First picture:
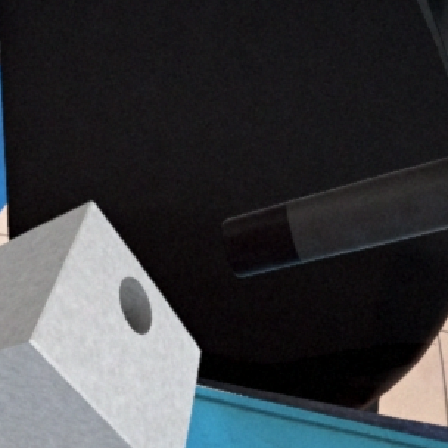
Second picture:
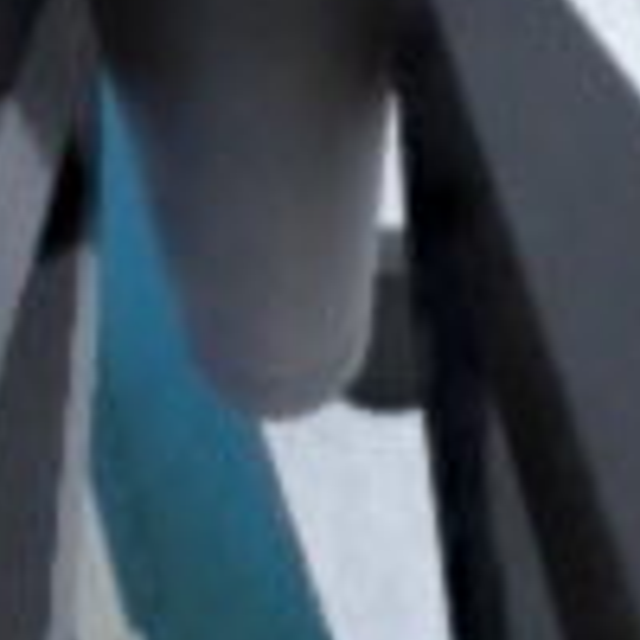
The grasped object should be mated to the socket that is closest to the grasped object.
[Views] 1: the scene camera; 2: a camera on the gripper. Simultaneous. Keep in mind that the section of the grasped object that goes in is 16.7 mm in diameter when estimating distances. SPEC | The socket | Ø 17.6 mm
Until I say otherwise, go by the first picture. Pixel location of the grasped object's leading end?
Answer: (231, 248)
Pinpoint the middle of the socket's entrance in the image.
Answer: (136, 305)
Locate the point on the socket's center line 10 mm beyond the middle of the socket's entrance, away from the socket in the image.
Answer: (165, 296)
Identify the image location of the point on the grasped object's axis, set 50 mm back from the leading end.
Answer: (403, 204)
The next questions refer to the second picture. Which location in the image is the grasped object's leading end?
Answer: (275, 318)
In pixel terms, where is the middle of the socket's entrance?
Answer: (384, 317)
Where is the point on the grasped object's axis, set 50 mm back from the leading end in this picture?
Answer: (260, 148)
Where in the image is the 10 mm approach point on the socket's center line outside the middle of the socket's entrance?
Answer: (387, 302)
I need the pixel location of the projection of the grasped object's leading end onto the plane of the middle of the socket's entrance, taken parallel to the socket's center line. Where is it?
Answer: (281, 362)
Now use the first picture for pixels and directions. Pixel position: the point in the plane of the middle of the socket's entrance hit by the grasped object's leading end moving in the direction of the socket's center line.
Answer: (142, 279)
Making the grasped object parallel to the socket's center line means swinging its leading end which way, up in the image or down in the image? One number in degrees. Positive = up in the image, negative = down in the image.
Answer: -4
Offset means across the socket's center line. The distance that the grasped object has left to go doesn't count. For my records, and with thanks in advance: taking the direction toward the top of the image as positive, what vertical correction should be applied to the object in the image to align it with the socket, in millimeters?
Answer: -7 mm
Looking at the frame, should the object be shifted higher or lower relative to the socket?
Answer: Lower
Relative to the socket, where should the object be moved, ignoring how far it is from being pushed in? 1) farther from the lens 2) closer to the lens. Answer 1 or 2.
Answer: 2
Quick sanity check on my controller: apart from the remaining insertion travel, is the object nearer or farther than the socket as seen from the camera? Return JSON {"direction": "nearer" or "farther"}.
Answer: {"direction": "farther"}
